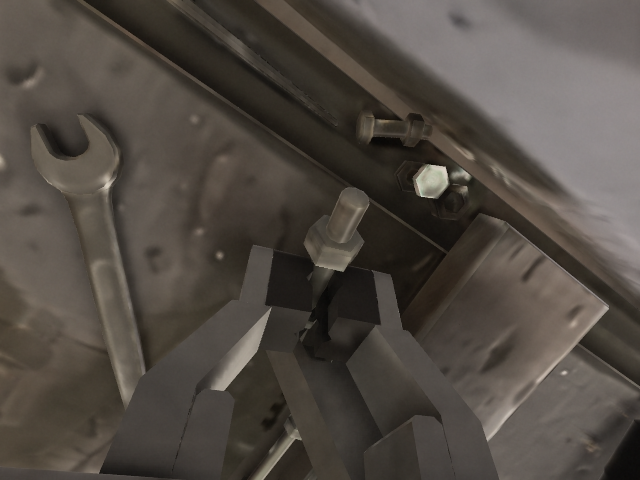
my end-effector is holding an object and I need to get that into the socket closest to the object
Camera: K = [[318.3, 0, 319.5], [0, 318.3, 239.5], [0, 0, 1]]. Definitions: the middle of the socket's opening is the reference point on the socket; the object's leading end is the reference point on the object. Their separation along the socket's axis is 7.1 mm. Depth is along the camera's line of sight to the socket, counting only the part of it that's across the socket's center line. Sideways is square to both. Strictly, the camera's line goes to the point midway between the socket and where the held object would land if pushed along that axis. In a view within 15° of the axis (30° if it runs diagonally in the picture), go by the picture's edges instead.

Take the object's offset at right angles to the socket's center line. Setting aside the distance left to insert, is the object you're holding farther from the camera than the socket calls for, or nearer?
Farther
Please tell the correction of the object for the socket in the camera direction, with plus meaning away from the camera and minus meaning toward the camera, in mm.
-1 mm
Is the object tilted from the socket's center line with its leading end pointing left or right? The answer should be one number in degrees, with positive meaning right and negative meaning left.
-1.4
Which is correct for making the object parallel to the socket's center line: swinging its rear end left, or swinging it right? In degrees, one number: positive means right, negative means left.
-1.4
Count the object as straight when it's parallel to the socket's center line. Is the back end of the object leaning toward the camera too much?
Yes
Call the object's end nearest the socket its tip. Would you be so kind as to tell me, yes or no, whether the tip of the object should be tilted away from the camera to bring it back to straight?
No
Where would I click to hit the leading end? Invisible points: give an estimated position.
(300, 310)
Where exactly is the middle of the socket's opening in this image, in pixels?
(321, 342)
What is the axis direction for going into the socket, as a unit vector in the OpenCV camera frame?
[-0.28, 0.69, 0.67]
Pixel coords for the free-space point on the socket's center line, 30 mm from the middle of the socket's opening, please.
(357, 281)
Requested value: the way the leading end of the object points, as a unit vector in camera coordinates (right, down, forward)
[-0.29, 0.65, 0.71]
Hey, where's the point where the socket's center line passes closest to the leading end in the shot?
(328, 330)
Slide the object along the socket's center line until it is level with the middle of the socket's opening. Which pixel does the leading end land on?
(294, 323)
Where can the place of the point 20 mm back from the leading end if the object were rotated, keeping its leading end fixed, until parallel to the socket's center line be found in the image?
(319, 266)
